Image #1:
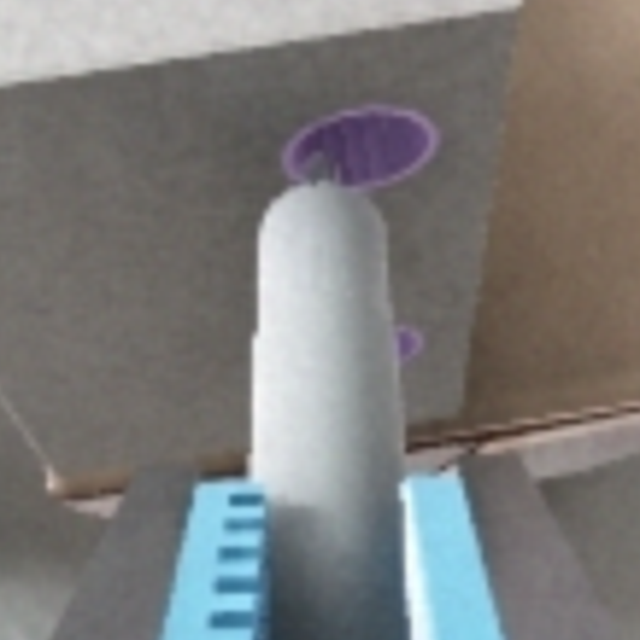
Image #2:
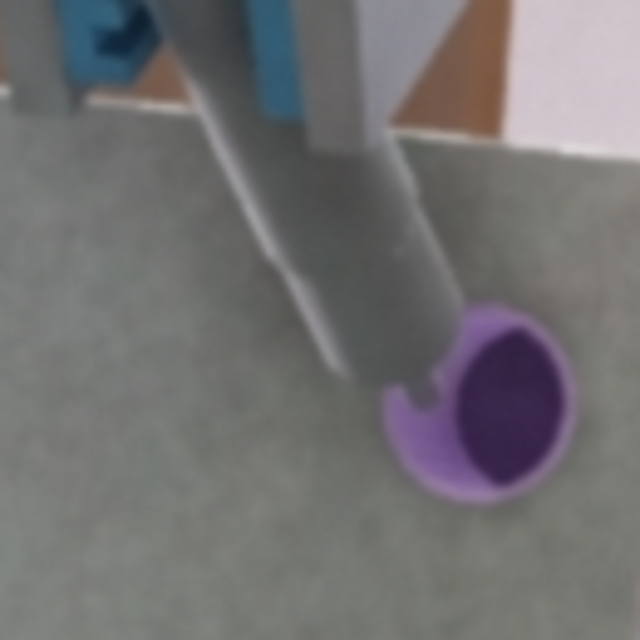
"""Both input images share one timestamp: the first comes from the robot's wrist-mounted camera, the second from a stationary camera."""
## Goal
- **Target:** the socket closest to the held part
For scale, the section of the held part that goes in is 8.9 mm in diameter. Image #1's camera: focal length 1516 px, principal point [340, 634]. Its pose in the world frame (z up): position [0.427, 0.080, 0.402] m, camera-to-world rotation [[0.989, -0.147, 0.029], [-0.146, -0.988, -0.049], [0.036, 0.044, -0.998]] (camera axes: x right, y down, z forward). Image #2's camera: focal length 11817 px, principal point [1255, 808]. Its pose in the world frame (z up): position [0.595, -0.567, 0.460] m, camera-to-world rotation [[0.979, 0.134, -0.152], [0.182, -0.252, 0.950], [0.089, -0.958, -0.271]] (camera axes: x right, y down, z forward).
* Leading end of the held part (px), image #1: [321, 161]
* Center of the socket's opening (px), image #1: [360, 151]
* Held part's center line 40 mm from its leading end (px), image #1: [331, 541]
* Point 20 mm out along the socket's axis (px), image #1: [401, 395]
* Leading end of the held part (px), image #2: [429, 402]
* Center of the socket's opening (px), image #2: [479, 402]
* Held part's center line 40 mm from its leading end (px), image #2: [263, 51]
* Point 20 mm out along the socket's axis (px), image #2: [404, 393]
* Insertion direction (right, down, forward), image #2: [0.15, -0.01, 0.99]
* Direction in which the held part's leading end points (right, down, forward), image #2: [0.18, 0.47, 0.86]
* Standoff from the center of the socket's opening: 0.2 mm
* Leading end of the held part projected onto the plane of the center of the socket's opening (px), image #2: [429, 402]
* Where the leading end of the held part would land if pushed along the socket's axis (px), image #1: [320, 159]
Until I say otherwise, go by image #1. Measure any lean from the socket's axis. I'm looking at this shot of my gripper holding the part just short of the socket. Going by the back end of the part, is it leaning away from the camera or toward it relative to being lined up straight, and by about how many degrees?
Toward the camera, 28°
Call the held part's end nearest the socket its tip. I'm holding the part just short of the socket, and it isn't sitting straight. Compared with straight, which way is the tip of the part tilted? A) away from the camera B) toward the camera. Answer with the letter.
A
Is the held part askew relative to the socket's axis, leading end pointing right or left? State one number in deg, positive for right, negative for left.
4
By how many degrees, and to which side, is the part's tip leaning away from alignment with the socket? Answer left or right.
4 degrees, right
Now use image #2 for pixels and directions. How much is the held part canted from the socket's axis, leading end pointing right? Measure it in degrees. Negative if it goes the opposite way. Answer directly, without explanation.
3
